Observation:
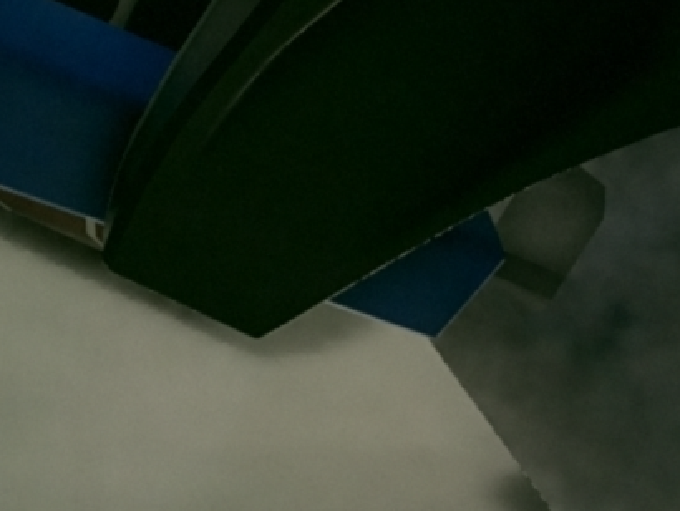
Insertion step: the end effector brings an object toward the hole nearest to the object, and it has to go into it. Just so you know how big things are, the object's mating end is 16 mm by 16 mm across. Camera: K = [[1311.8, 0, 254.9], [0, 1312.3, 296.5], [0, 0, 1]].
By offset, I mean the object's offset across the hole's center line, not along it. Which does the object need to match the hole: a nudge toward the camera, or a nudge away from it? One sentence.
It needs a nudge toward the camera.

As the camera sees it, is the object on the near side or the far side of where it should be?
the far side

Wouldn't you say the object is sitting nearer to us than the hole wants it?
No

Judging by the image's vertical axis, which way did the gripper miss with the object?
Down

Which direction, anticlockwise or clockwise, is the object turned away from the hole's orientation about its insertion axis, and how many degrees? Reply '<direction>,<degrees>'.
clockwise,16

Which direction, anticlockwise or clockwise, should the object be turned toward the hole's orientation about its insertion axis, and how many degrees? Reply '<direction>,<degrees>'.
anticlockwise,16

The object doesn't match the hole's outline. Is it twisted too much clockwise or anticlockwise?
clockwise
